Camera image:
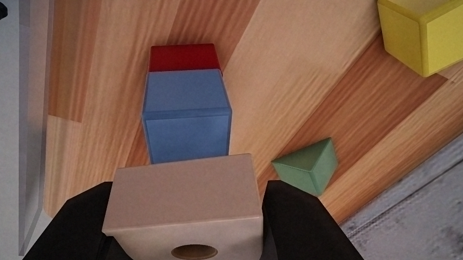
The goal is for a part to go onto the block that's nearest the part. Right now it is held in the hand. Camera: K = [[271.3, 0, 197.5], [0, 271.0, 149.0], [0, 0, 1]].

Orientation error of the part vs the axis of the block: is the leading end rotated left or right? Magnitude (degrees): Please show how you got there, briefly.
Leading end at [194, 194]
10 mm back along its center line: [194, 233]
If it were straight, that would be at [197, 230]
The difference has a component of 3.0 px left
At about 4.5 px/mm, that's 3.0 / 4.5 = 0.7 mm
Its back end leans asin(0.7 / 10) = 4° that way, so its leading end points right
Final answer: right, 4°
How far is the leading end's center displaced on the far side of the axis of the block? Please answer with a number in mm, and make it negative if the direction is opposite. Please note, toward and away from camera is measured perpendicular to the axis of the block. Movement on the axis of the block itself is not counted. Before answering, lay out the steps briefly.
Leading end at [194, 194], block at [190, 179]
Gap along the axis ≈ 24.1 mm
Pushed straight on, it lands at [189, 132]
Its miss has a component of 46.2 px to the near side
Scale that way ≈ 2.08 px/mm
Offset = 46.2 / 2.08 = 22.2 mm
Final answer: -22.2
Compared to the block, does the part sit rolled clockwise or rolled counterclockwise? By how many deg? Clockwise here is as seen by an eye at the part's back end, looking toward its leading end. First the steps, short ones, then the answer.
Across its leading end, its midline runs from [138, 200] to [253, 188]
Matched to the block, that would run from [135, 195] to [253, 193]
So it's rolled about 10° counterclockwise
Final answer: counterclockwise, 10°
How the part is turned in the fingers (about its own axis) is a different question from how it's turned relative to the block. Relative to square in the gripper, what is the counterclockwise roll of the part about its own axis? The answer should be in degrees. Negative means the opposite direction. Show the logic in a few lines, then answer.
Across its leading end, its midline runs from [138, 200] to [253, 188]
Square in the fingers, that would run from [135, 196] to [253, 192]
So it's rolled about 8° counterclockwise
Final answer: 8
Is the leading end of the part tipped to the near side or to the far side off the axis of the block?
near side
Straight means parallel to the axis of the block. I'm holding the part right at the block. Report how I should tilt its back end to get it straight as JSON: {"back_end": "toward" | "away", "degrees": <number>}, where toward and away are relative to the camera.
{"back_end": "toward", "degrees": 8}
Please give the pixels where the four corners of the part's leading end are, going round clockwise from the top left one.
[113, 167], [252, 150], [255, 215], [155, 224]
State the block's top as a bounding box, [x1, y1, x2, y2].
[140, 110, 233, 225]
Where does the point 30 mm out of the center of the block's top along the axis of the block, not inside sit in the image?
[196, 258]
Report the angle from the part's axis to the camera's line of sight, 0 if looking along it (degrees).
60°
